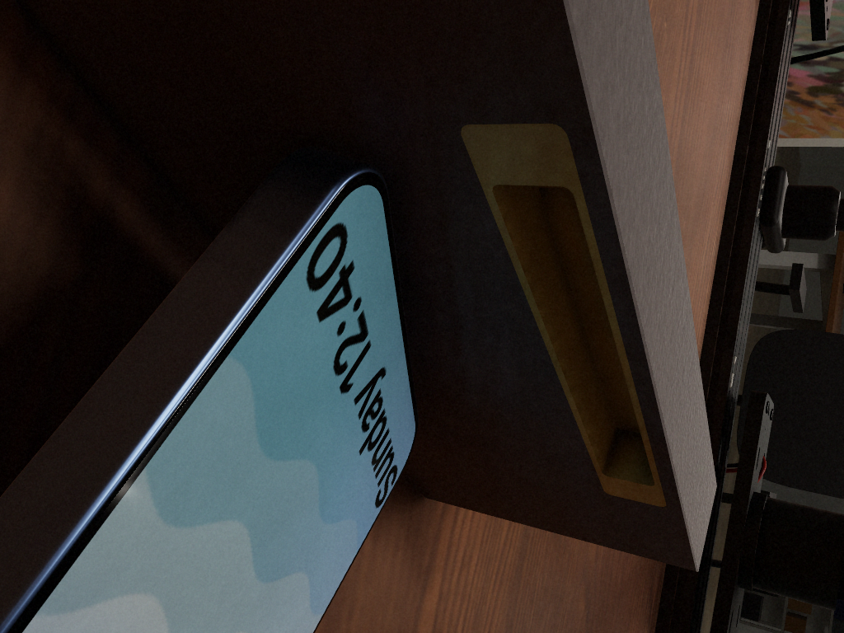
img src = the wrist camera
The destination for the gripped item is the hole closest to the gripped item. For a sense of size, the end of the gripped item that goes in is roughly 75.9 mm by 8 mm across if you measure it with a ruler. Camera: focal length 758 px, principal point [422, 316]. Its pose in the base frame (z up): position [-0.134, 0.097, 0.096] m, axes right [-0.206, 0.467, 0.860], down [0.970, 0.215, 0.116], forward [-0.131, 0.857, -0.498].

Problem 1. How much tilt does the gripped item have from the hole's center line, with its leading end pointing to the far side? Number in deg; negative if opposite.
1.4
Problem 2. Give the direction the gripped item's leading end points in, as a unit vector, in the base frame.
[-0.88, 0.46, 0.07]
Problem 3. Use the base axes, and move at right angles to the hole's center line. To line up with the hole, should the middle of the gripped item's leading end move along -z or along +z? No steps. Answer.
+z
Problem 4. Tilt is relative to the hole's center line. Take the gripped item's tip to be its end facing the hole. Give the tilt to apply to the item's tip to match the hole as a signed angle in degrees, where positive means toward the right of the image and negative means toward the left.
-5.2°
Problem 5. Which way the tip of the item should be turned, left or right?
It should be turned to the left.
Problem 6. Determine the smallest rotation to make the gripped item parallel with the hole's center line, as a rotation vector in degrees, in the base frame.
[-2, -4, 4]
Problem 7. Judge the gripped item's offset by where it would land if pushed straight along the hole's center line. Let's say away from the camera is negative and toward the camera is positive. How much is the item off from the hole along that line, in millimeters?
+2.7 mm
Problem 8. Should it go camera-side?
No.
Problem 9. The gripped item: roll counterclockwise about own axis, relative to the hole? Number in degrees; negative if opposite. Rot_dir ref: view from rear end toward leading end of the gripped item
-17.3
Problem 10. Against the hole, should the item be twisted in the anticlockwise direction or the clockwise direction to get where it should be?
anticlockwise
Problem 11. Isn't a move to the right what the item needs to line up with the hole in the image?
Yes
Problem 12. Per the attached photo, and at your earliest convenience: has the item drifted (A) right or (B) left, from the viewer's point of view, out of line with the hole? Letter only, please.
B
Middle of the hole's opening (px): [591, 370]
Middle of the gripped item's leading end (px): [385, 316]
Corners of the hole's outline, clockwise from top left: [489, 184], [571, 186], [655, 487], [603, 475]
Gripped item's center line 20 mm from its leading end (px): [314, 427]
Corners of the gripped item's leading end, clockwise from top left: [326, 139], [388, 159], [422, 426], [384, 409]
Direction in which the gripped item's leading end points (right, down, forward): [0.46, -0.75, 0.48]
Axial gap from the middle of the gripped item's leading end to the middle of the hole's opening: 6.3 mm
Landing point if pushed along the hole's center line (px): [402, 283]
